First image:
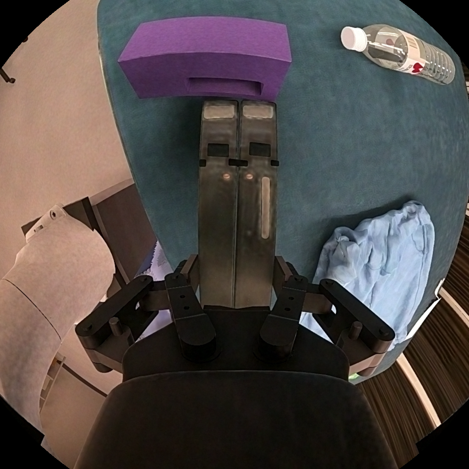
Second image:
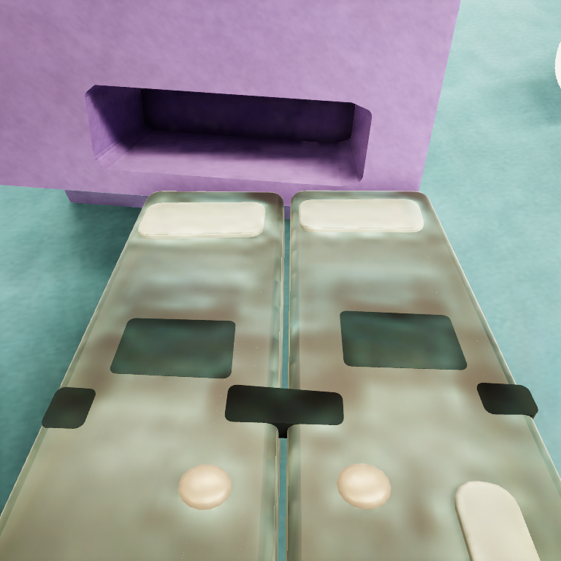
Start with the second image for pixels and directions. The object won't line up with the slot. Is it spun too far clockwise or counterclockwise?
It's spun 3.5° too far counterclockwise.

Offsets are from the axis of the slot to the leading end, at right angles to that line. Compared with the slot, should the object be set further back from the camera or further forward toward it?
Further forward

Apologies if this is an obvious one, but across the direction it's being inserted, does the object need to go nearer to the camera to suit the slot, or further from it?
nearer

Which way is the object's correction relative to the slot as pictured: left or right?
Left

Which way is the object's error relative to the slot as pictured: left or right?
Right

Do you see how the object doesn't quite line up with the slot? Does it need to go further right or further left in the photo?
It needs to go further left.

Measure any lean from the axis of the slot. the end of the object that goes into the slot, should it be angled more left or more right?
right

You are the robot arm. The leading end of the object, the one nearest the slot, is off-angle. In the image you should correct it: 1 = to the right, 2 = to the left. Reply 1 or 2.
1

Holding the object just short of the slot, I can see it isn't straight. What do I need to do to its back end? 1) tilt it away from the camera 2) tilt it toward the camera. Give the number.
2

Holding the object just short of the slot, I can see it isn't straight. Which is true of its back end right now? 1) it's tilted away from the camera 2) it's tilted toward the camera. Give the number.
1
